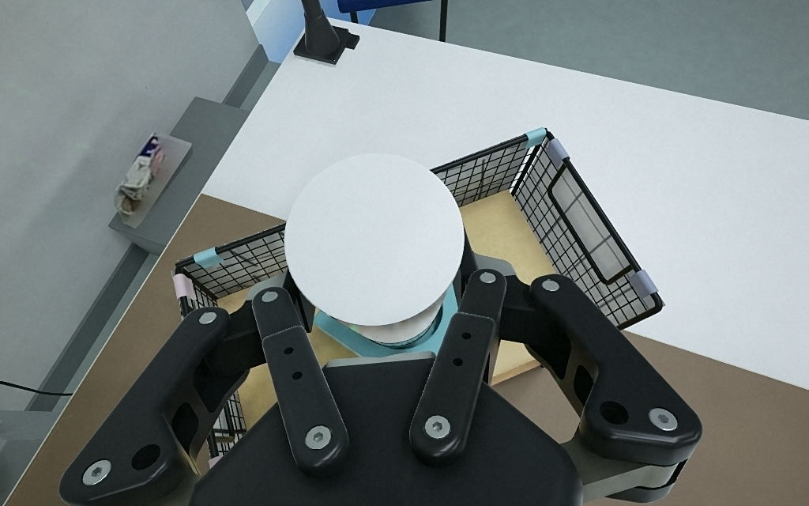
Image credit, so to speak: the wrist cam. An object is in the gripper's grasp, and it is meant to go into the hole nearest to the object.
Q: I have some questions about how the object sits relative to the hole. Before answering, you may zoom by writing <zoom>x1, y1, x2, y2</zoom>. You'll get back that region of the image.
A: <zoom>220, 0, 600, 380</zoom>
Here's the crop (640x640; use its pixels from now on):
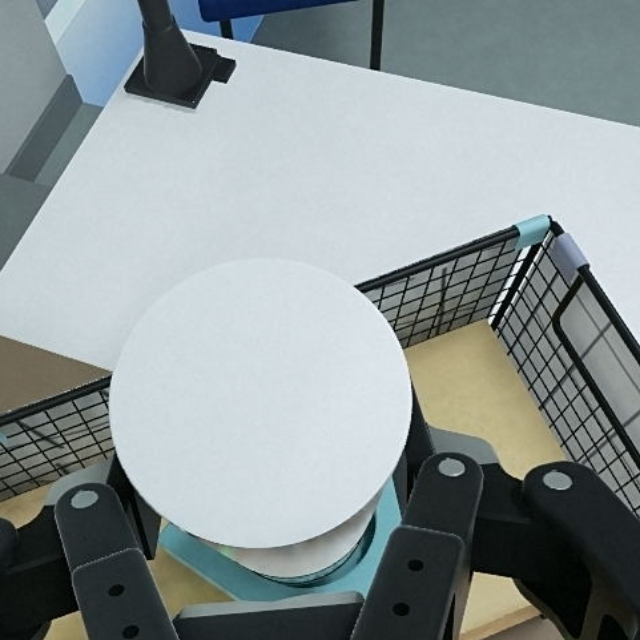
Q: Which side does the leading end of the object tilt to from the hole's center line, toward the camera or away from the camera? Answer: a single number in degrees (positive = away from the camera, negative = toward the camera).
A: +9
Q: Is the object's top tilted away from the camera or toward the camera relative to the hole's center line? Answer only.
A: toward
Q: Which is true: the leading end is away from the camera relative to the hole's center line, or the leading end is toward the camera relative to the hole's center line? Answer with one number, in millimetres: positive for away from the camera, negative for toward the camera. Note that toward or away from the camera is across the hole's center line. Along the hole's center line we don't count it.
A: -0.4
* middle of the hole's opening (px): (304, 515)
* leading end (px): (294, 511)
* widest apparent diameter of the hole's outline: 144 px
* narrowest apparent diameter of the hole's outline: 139 px
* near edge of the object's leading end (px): (310, 583)
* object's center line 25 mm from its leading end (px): (292, 504)
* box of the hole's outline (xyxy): [233, 448, 376, 588]
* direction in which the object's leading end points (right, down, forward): [0.01, 0.24, 0.97]
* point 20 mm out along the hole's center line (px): (302, 502)
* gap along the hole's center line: 10.5 mm
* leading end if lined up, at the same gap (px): (303, 509)
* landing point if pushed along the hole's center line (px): (296, 518)
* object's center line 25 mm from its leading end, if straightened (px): (290, 495)
